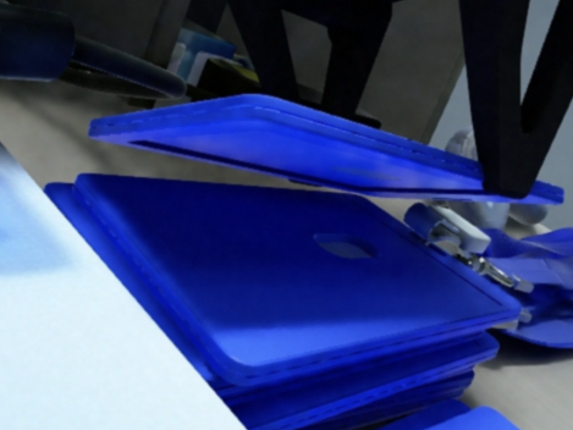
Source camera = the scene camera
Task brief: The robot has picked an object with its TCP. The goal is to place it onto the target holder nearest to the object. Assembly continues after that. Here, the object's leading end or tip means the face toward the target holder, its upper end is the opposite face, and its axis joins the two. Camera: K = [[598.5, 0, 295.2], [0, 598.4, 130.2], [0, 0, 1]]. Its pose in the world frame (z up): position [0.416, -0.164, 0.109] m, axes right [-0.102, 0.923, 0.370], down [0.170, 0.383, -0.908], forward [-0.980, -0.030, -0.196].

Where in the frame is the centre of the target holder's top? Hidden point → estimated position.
(324, 245)
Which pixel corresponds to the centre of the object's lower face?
(340, 173)
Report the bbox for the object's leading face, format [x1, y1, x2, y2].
[81, 117, 569, 205]
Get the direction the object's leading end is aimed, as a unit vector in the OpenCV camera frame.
[-0.12, 0.98, -0.17]
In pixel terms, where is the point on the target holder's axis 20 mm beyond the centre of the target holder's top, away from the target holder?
(354, 176)
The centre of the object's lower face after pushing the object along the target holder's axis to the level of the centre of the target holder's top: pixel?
(313, 236)
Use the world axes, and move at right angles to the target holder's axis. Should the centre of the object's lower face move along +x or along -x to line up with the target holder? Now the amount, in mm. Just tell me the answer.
3.6 mm +x
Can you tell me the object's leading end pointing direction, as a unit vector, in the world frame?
[0.35, 0.27, -0.90]
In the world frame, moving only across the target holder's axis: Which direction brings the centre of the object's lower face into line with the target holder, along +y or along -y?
+y
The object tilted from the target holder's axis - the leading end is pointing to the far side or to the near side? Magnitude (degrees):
20.0° to the near side
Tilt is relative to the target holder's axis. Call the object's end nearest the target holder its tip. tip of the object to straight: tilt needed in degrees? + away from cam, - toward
+20.0°
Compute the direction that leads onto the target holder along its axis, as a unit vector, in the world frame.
[0.00, 0.00, -1.00]
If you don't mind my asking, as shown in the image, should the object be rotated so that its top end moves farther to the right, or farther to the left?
Its top end should move 17.2° farther to the right.
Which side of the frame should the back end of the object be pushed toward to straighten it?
Right
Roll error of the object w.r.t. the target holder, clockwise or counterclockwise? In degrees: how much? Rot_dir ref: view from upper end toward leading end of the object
6.5° clockwise
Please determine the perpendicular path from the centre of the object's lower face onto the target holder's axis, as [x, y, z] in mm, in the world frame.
[3.6, 3.4, 0.0]
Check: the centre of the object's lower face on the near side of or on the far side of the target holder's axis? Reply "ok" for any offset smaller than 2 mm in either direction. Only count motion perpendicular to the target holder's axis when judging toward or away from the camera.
Far side
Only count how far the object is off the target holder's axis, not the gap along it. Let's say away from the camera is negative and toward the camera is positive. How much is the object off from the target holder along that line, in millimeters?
-3.3 mm
